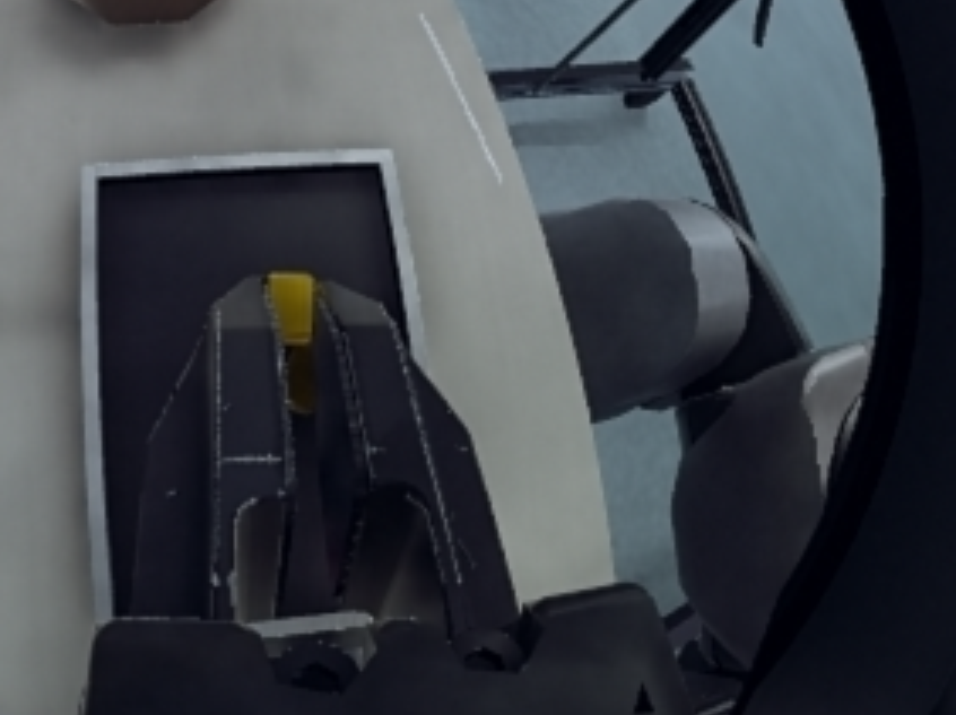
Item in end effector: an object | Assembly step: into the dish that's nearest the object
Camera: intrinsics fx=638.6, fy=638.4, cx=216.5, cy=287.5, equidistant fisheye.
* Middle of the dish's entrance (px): [259, 382]
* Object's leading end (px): [287, 313]
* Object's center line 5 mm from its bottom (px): [289, 308]
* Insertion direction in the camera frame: [-0.01, 0.29, 0.96]
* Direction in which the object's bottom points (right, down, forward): [0.04, 0.20, 0.98]
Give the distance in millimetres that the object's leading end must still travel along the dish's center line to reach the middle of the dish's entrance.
Hard to tell when looking along the axis: probably 0 to 13 mm. A look from the side would settle it.
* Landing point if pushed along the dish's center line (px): [284, 320]
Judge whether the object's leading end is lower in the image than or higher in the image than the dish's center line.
Higher
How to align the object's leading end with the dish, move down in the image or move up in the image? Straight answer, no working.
Down
